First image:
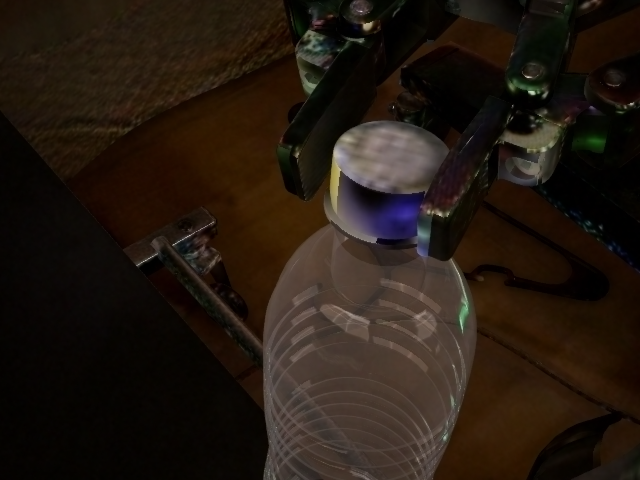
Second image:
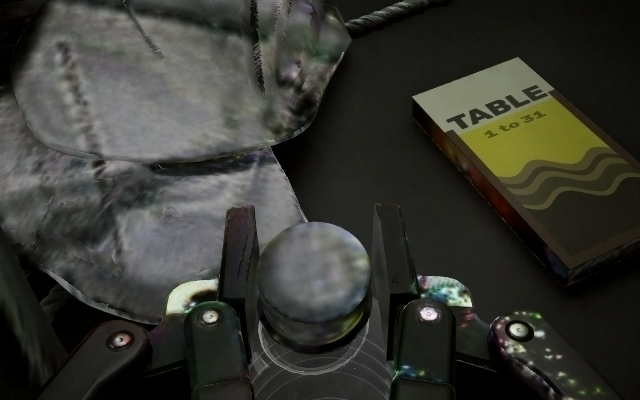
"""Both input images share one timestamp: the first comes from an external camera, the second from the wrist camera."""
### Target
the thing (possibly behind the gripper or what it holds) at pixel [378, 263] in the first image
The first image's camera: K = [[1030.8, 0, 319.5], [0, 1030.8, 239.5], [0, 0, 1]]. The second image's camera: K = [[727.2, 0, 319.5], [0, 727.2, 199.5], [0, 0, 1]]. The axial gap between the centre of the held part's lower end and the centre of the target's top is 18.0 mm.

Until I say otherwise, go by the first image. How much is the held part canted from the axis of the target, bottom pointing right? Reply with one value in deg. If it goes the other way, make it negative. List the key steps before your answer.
Bottom at [385, 209]
10 mm back along its center line: [390, 179]
If it were straight, that would be at [389, 183]
The difference has a component of 0.3 px right
At about 4.01 px/mm, that's 0.3 / 4.01 = 0.1 mm
Its rear end leans asin(0.1 / 10) = 1° that way, so its bottom points left
Final answer: -1
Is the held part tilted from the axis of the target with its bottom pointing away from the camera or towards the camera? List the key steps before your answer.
If it were straight, the held part would be seen about 40° from end-on
It's seen about 50° from end-on
Its rear end leans 50 - 40 = 10° away from the camera, so its bottom points towards the camera
Final answer: towards
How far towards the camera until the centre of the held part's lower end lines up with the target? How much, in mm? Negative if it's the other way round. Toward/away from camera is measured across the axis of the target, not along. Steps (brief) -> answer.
The first image: bottom at [385, 209], target at [378, 263]
The second image: bottom at [314, 300], target at [312, 324]
Let g be the gap along the axis, d the offset away from the first image's camera, and s the offset to the right in the first image
s ≈ -0.2 mm
In the first image it looks 14.0 mm out along the axis: 0.61 g + 0.79 d = 14.0
In the second image it looks 6.6 mm out along the axis: 0.54 g - 0.81 d - 0.24 s = 6.6
Solving: g = 17.9 mm, d = 3.9 mm
Final answer: 3.9
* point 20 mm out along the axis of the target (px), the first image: [385, 216]
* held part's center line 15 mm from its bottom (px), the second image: [313, 275]
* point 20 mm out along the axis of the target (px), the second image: [307, 285]
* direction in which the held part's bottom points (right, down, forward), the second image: [0.00, 0.54, 0.84]
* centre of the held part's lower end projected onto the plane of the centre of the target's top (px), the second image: [318, 334]
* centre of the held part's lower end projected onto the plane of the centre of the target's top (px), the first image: [379, 252]
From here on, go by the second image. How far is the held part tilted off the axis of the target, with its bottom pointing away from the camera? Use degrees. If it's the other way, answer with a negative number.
10
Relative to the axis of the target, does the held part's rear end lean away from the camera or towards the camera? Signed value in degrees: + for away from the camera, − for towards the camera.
-10
